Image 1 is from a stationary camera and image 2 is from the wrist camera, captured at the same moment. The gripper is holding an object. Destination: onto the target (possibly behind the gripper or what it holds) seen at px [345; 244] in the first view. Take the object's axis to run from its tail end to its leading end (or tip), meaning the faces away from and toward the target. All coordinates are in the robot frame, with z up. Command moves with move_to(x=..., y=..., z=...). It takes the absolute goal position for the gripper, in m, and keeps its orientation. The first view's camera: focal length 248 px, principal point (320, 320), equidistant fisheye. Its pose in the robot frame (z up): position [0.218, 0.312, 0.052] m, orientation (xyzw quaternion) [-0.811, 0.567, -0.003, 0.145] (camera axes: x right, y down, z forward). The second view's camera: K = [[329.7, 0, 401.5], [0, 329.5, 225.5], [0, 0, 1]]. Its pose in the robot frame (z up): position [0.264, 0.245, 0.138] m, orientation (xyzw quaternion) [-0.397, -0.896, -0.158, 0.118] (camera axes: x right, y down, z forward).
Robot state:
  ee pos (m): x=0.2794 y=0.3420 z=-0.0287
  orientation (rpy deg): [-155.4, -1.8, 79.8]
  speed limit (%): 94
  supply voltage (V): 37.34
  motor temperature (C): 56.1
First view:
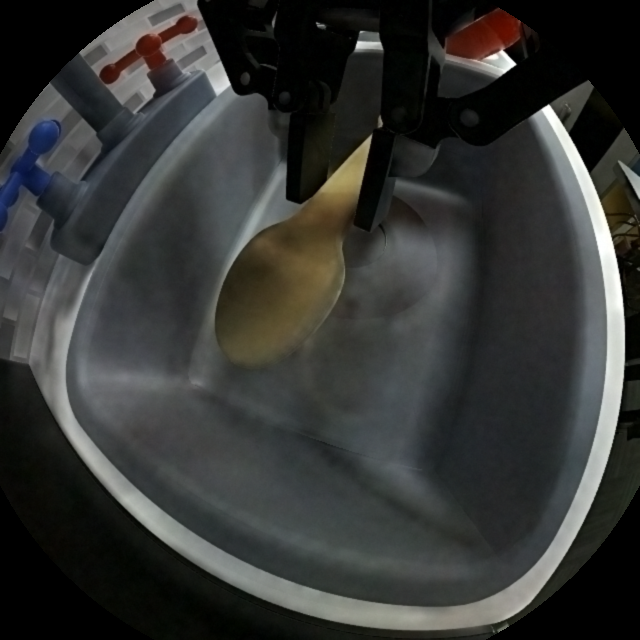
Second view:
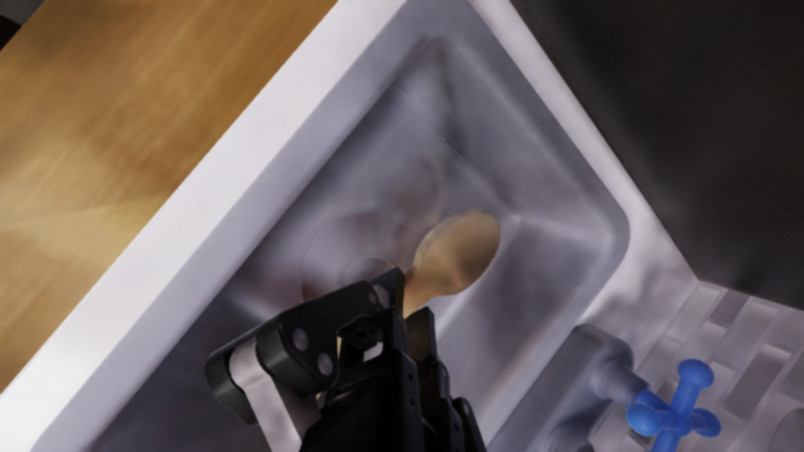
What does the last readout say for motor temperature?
56.1 C

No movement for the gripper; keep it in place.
move_to(x=0.2794, y=0.3420, z=-0.0287)
